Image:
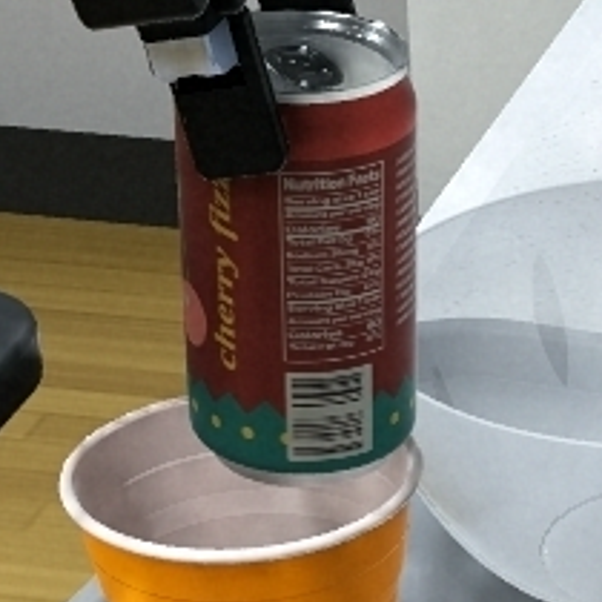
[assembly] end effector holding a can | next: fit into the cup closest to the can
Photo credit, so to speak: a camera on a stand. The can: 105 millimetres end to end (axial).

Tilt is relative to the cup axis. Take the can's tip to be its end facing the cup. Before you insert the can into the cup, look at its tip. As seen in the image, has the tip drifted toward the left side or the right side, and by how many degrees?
The left side, 3 degrees
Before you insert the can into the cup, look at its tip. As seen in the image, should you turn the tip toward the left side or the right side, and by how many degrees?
The right side, 3 degrees
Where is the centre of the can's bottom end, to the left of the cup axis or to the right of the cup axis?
Right
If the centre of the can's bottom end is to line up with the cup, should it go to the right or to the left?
Left
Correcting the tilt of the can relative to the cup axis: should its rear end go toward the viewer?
No
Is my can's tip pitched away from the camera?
Yes.
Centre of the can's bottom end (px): (304, 444)
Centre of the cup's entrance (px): (242, 466)
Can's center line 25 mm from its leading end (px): (302, 356)
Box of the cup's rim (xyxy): [71, 391, 408, 548]
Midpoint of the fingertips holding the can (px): (290, 141)
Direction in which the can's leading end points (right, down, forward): [-0.07, 0.82, 0.58]
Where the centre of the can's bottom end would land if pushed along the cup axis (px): (305, 459)
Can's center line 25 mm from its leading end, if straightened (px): (296, 355)
